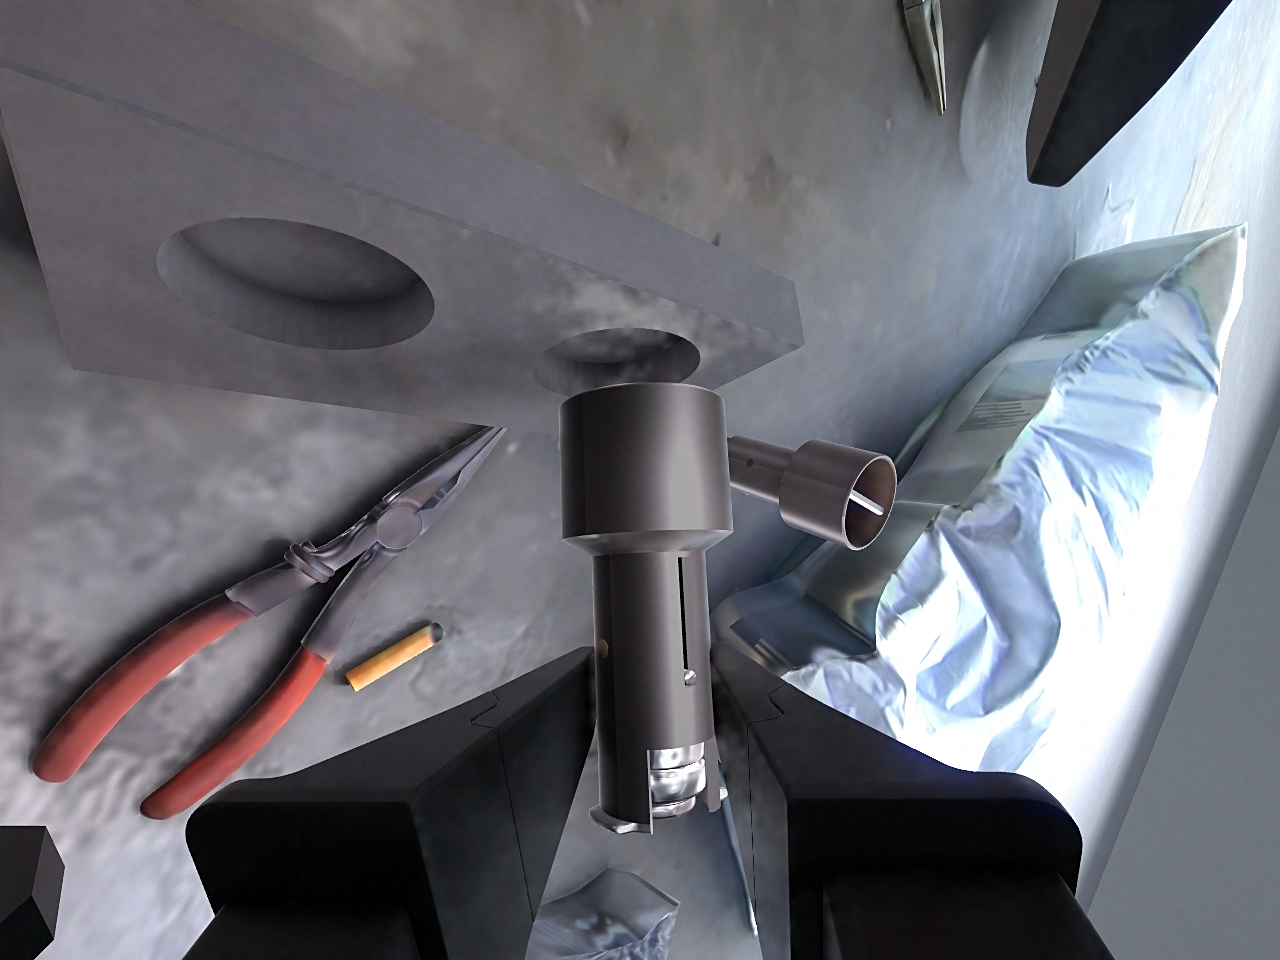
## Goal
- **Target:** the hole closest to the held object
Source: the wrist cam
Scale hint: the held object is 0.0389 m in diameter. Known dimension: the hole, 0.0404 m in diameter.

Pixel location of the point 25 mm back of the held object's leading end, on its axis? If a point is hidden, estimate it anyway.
(646, 512)

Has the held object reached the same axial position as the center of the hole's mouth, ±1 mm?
no

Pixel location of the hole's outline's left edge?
(532, 376)

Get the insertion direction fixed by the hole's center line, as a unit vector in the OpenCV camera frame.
[-0.09, -0.97, 0.23]

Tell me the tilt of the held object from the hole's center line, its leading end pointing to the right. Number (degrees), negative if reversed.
3

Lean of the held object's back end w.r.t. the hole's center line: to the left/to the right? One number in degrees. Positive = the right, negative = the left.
-3

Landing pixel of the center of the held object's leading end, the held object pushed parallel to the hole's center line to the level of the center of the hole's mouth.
(637, 367)

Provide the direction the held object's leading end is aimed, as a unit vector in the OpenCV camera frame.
[-0.05, -0.99, 0.16]

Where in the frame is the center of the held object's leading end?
(641, 407)

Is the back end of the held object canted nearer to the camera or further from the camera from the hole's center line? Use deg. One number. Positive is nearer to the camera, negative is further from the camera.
-4

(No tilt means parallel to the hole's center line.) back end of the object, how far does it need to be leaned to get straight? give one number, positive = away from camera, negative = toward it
-4°

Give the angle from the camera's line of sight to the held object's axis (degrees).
74

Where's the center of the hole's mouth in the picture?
(616, 368)

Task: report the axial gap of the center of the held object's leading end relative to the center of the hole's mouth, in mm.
10.5
